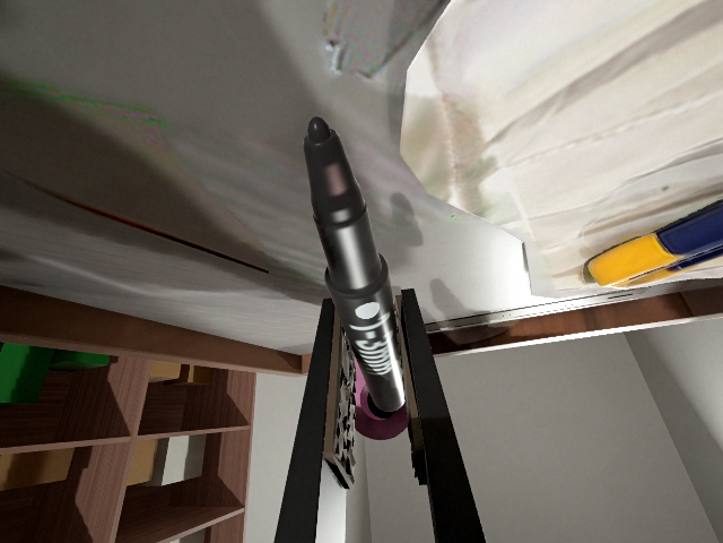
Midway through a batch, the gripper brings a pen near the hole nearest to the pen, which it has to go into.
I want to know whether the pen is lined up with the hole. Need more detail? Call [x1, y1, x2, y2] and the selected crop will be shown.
[310, 320, 430, 440]
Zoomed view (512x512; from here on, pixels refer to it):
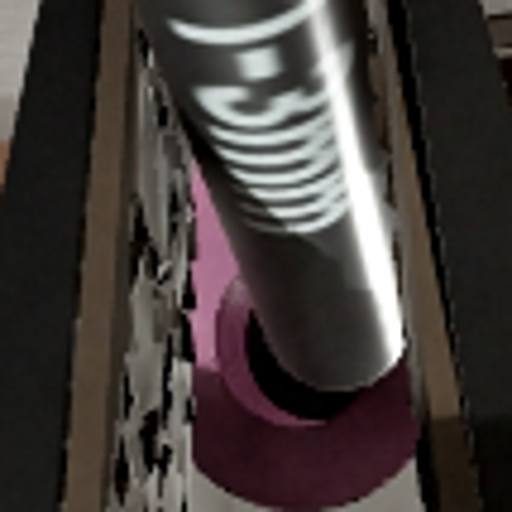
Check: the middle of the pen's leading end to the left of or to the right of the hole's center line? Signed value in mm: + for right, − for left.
5.8
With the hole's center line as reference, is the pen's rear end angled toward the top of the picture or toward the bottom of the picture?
up
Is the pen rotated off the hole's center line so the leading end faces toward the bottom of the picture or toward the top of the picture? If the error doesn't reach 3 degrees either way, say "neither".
down
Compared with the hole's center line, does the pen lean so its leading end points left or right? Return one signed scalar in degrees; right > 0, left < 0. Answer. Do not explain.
1
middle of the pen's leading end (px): (337, 319)
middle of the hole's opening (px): (294, 334)
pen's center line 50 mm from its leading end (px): (279, 101)
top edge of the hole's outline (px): (292, 247)
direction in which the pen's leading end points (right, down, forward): [0.16, 0.65, 0.74]
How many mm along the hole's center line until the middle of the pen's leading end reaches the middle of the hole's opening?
Unclear from nearly end-on: roughly 4 to 22 mm. A look from the side would help.
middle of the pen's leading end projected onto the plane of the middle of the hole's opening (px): (343, 325)
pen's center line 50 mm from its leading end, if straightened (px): (298, 287)
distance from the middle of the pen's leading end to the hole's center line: 5.9 mm
